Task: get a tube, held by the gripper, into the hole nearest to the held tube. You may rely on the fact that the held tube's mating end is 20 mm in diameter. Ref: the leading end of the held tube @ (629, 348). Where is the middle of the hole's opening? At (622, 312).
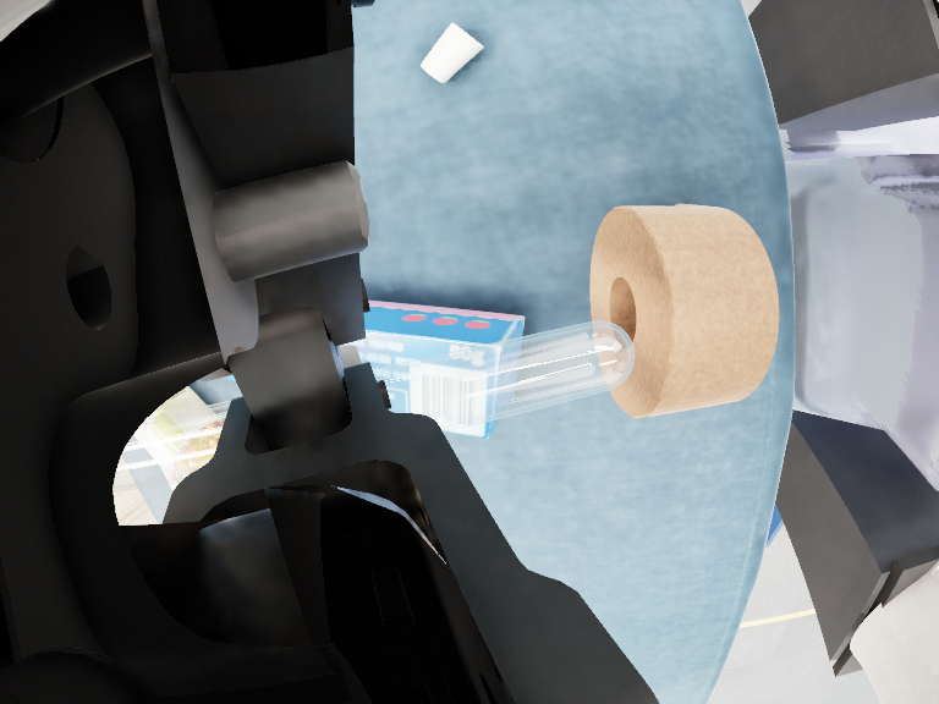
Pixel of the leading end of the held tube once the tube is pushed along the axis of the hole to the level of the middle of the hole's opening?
(633, 348)
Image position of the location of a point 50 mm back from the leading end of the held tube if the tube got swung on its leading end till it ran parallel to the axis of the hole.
(457, 366)
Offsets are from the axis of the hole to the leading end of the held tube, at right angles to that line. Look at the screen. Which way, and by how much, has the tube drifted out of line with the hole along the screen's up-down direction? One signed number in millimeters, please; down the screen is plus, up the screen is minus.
+11 mm
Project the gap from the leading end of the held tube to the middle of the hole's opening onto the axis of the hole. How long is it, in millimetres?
1 mm
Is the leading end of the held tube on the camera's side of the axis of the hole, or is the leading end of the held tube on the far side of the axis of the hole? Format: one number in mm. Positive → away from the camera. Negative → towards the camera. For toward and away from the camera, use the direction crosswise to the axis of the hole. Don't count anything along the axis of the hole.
-6
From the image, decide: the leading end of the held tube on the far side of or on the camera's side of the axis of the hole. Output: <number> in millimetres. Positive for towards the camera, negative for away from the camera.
+6
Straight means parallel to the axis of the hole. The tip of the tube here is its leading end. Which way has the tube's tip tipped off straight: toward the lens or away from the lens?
Away from the lens, by 7°.
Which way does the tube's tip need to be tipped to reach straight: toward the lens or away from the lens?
Toward the lens, by 7°.
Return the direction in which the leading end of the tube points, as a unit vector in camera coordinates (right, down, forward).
[0.97, -0.21, 0.13]
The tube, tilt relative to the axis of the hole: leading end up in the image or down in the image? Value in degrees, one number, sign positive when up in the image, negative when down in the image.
+7
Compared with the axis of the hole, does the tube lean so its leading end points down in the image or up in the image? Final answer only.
Up
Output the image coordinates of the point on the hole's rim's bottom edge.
(625, 348)
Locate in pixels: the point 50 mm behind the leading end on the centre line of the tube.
(461, 388)
